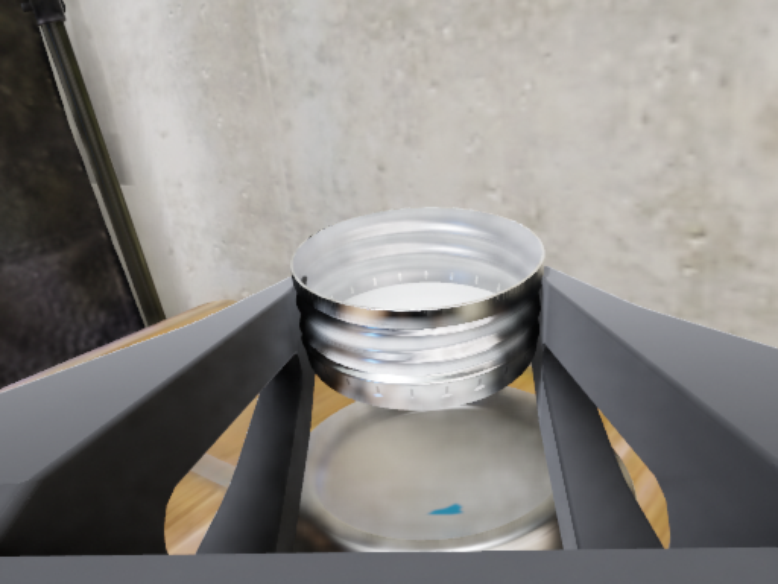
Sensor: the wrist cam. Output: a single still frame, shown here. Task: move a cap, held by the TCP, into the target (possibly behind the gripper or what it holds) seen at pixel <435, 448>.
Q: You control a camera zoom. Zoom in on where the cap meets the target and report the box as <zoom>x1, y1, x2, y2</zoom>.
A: <zoom>160, 144, 600, 584</zoom>
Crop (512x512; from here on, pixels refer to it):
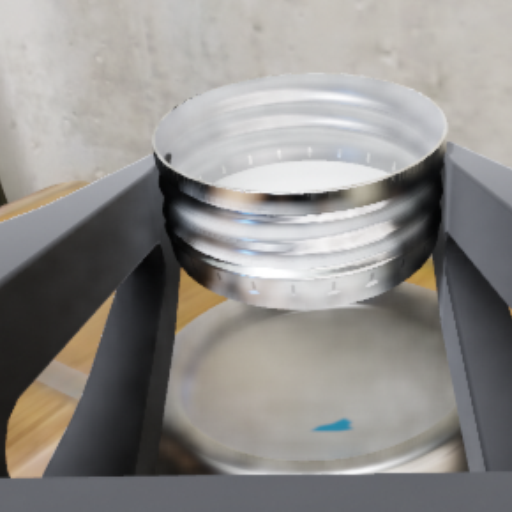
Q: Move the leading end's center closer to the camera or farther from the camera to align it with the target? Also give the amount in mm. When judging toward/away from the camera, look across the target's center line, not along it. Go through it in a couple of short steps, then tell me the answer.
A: Leading end at (303, 233), target at (320, 354)
Gap along the axis ≈ 19.8 mm
Pushed straight in, it lands at (318, 353)
Its miss has a component of 1.6 px farther from the camera
Scale that way ≈ 3.75 px/mm
Offset = 1.6 / 3.75 = 0.4 mm
Answer: closer, 0.4 mm
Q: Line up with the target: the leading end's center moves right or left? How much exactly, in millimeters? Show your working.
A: Leading end at (303, 233), target at (320, 354)
Gap along the axis ≈ 19.8 mm
Pushed straight in, it lands at (318, 353)
Its miss has a component of 2.1 px left
Scale that way ≈ 6.67 px/mm
Offset = 2.1 / 6.67 = 0.3 mm
Answer: right, 0.3 mm
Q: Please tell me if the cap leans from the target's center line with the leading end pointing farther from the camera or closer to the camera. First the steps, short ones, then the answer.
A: Leading end at (303, 233)
10 mm back along its center line: (300, 170)
If it were straight, that would be at (295, 167)
The difference has a component of 3.0 px closer to the camera
At about 2.48 px/mm, that's 3.0 / 2.48 = 1.2 mm
Its tail end leans asin(1.2 / 10) = 7° that way, so its leading end points farther from the camera
Answer: farther
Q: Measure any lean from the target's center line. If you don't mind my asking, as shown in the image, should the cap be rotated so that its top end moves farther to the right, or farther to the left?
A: Its top end should move 3° farther to the left.
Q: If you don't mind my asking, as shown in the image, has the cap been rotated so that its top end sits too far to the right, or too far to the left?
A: Its top end sits 3° too far to the right.
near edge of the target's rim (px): (333, 456)
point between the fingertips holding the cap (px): (302, 186)
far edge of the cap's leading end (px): (297, 173)
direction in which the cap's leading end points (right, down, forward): [0.07, 0.89, 0.45]
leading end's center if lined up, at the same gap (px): (306, 234)
